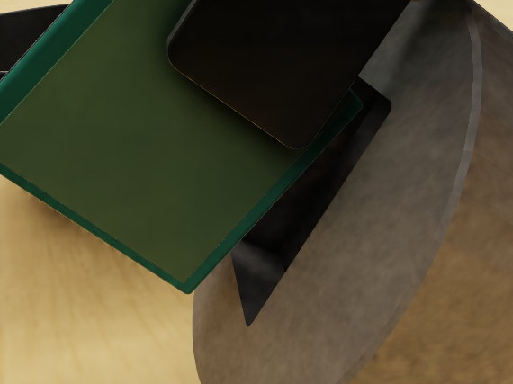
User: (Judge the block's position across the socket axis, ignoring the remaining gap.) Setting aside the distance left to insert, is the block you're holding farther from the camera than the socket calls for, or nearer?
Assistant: Farther
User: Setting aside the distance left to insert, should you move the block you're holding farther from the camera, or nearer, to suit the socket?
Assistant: Nearer
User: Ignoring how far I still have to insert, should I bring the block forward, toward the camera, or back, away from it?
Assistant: I should bring it forward.
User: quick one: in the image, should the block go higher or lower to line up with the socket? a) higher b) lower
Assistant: a
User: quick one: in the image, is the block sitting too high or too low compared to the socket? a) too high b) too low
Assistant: b
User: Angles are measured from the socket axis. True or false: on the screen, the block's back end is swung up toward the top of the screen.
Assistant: True
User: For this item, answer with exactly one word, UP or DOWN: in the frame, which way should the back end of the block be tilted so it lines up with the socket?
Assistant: DOWN
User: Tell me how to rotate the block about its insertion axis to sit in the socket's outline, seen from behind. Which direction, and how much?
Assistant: Clockwise, 9 degrees
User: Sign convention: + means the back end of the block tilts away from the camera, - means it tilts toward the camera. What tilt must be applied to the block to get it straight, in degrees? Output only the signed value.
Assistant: +4
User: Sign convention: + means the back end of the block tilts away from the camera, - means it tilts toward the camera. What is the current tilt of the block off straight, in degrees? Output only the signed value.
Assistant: -4
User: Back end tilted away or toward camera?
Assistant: toward
